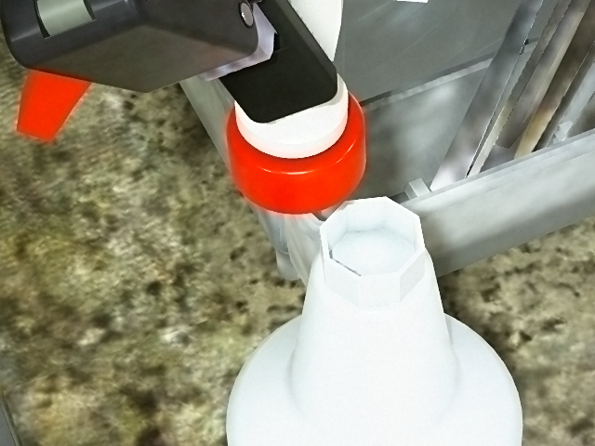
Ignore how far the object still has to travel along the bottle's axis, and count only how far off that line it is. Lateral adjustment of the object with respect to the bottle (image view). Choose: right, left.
Right

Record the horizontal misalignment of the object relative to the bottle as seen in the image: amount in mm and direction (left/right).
17.8 mm left

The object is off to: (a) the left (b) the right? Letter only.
a
